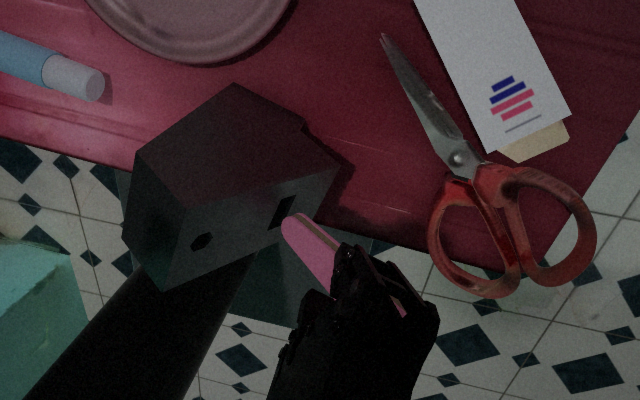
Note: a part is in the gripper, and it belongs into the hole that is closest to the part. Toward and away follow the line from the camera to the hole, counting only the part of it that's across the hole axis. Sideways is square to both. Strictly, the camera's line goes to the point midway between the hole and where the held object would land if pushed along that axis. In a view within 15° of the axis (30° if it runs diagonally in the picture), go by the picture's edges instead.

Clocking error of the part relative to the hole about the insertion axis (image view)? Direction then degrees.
CCW 5 deg

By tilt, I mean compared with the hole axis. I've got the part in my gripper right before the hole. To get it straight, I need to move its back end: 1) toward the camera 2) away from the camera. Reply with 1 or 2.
2

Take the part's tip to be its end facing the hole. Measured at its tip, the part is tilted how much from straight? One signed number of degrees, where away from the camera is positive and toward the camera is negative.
+4°

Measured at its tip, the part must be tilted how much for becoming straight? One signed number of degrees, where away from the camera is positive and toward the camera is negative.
-4°

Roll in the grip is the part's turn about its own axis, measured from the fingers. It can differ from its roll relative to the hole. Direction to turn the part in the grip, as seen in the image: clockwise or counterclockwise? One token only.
clockwise
